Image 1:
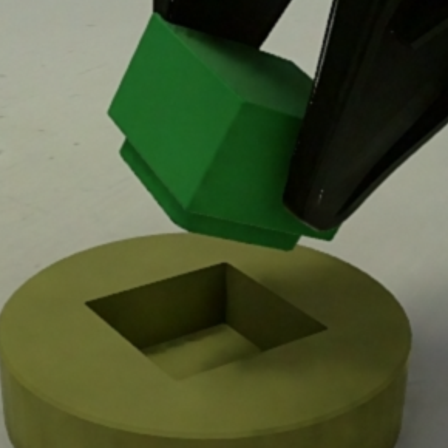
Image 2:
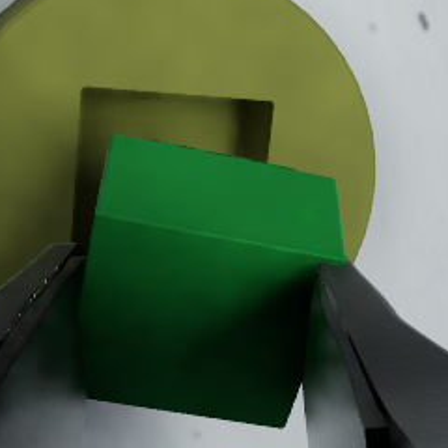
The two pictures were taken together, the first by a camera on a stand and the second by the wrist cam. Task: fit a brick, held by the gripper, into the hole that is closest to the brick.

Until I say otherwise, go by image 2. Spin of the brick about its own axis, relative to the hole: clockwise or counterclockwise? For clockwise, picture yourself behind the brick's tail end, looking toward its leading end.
clockwise
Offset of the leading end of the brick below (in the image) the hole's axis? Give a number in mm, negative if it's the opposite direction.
0.0
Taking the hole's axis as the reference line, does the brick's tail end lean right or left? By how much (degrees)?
16° left
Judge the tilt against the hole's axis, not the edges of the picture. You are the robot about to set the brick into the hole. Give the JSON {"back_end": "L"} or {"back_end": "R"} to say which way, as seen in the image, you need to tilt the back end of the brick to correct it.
{"back_end": "R"}
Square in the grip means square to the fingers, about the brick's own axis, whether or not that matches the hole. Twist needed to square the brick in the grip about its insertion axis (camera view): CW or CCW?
CCW
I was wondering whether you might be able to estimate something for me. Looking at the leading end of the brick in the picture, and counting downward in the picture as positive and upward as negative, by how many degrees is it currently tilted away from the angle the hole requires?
-20°
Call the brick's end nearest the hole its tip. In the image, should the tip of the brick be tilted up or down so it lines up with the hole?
down
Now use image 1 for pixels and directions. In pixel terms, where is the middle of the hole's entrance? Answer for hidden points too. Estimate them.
[203, 315]
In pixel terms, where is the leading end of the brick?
[205, 201]
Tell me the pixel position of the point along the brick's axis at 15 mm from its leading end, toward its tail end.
[245, 125]
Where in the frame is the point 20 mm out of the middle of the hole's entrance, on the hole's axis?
[204, 215]
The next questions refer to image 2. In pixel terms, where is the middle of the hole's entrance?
[172, 190]
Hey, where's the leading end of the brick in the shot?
[204, 225]
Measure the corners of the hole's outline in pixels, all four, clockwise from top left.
[81, 86], [274, 101], [253, 283], [68, 280]
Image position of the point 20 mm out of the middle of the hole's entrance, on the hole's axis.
[201, 220]
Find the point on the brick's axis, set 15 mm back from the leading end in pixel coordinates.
[200, 288]
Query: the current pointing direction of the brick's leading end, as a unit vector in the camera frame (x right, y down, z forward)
[-0.04, -0.61, 0.79]
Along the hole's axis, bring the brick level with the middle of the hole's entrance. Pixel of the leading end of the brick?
[171, 190]
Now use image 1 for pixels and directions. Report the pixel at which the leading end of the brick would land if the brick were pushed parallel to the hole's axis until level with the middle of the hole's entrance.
[204, 315]
